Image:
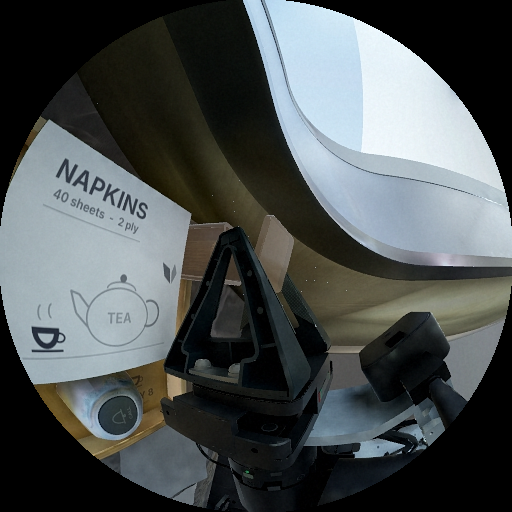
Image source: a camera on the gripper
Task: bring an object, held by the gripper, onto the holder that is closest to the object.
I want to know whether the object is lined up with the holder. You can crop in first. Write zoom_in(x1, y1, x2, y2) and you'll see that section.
zoom_in(170, 190, 340, 360)
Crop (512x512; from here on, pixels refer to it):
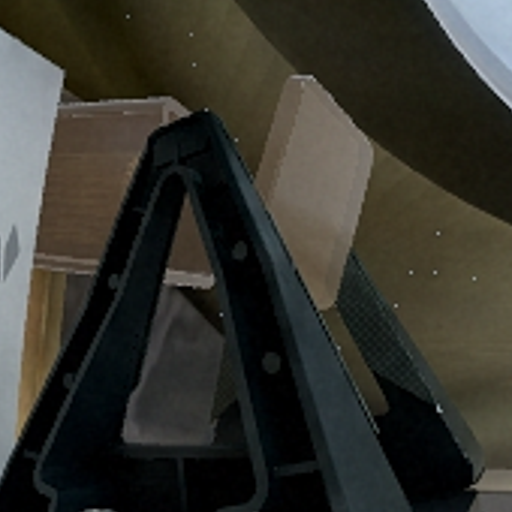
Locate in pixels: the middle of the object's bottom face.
(306, 202)
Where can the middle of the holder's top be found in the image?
(192, 201)
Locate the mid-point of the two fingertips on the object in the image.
(246, 167)
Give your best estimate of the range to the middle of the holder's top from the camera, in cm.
12.5 cm
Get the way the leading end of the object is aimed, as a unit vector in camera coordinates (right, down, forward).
[-0.83, -0.16, 0.53]
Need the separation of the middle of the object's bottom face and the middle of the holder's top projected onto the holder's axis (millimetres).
29 mm
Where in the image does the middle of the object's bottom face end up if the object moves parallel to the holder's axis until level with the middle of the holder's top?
(171, 198)
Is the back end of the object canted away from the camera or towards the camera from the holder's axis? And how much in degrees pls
Towards, 15 degrees
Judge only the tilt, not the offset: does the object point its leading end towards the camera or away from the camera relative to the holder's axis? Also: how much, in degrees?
Away, 15 degrees
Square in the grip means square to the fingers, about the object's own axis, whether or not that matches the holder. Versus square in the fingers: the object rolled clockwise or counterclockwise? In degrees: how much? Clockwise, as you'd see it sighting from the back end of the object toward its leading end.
Clockwise, 1 degree
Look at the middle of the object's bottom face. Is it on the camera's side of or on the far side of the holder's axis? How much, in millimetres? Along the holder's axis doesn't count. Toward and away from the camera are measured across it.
Camera's side, 11 mm
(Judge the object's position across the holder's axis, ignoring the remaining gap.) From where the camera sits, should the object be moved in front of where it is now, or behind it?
behind
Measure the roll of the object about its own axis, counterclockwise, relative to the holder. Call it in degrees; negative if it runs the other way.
-2
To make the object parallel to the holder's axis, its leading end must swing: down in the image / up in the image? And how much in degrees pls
Down, 8 degrees
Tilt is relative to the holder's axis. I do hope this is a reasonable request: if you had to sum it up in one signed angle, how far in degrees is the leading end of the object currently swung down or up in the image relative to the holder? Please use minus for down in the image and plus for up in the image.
+8°
